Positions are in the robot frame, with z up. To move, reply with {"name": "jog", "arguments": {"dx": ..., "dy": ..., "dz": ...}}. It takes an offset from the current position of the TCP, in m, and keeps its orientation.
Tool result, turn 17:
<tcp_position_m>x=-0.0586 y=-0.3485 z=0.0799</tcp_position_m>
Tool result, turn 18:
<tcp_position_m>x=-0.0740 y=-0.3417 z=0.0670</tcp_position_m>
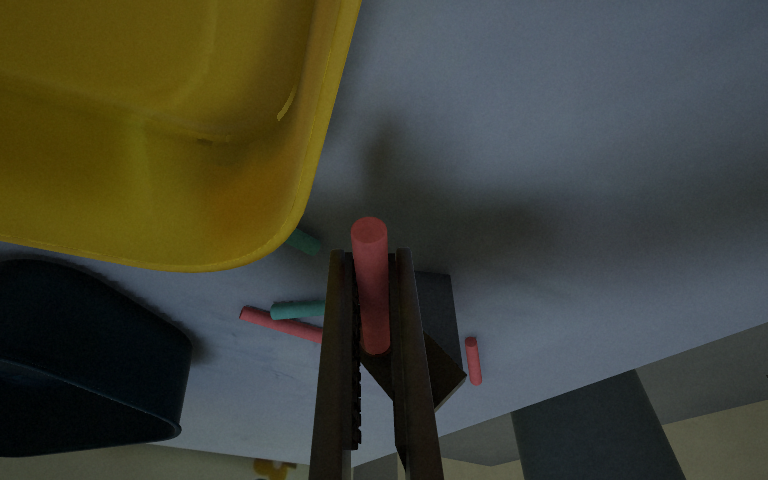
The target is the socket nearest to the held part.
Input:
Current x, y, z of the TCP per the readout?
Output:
x=-0.0740 y=-0.3417 z=0.0670
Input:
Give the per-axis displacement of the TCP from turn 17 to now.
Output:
x=-0.0154 y=0.0068 z=-0.0129
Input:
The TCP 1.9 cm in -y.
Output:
{"name": "jog", "arguments": {"dx": 0.0000, "dy": -0.0190, "dz": 0.0000}}
